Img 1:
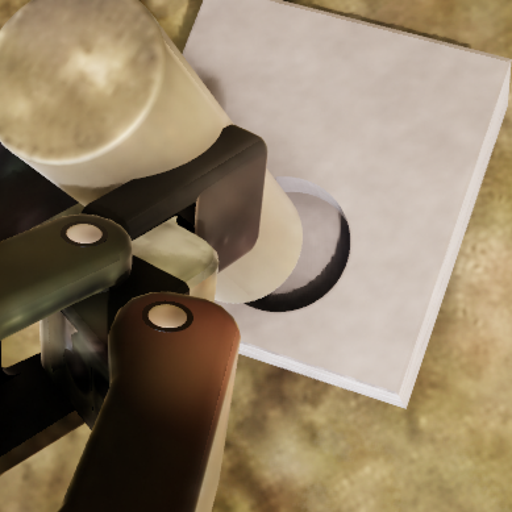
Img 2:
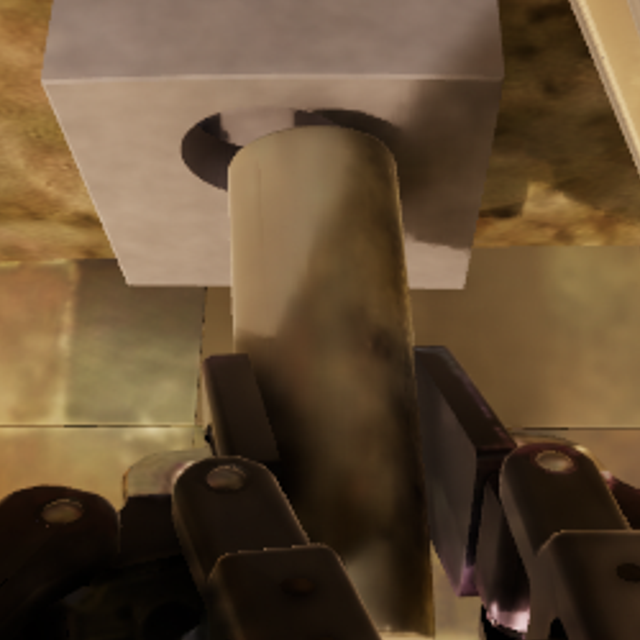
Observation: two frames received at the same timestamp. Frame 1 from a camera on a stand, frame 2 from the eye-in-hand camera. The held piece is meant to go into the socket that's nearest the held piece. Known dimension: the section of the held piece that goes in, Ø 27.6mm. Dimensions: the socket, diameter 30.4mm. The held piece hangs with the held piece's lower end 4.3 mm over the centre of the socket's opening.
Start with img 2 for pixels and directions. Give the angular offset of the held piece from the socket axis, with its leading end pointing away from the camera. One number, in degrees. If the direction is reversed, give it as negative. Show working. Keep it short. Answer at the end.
Leading end at (311, 168)
50 mm back along its center line: (330, 461)
If it were straight, that would be at (302, 462)
The difference has a component of 0.7 px closer to the camera
At about 1.88 px/mm, that's 0.7 / 1.88 = 0.4 mm
Its back end leans asin(0.4 / 50) = 0° that way
Final answer: 0
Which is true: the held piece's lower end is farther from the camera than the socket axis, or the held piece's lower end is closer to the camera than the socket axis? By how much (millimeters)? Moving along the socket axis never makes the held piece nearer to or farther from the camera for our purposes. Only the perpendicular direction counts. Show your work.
Img 2: leading end at (311, 168), socket at (270, 155)
Img 1: leading end at (240, 241), socket at (280, 243)
Let g be the gap along the axis, d the offset away from img 2's camera, and s the offset to the right in img 2
s ≈ 6.9 mm
In img 2 it looks 1.8 mm out along the axis: 0.86 g + 0.52 d - 0.01 s = 1.8
In img 1 it looks -6.7 mm across the axis (right is positive): 0.84 d - 0.55 s = -6.7
Solving: g = 4.3 mm, d = -3.5 mm
Final answer: Closer, 3.5 mm
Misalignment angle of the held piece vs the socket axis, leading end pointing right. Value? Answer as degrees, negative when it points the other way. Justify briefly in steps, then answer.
Leading end at (311, 168)
50 mm back along its center line: (330, 461)
If it were straight, that would be at (302, 462)
The difference has a component of 28.0 px right
At about 6.75 px/mm, that's 28.0 / 6.75 = 4.1 mm
Its back end leans asin(4.1 / 50) = 5° that way, so its leading end points left
Final answer: -5
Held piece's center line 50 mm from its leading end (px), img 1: (147, 149)
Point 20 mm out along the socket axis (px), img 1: (260, 215)
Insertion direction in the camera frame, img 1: [0.13, 0.21, 0.97]
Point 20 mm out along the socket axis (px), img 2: (266, 261)
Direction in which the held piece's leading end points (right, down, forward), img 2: [-0.01, -0.94, 0.34]
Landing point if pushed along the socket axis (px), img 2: (311, 145)
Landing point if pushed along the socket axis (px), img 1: (244, 247)
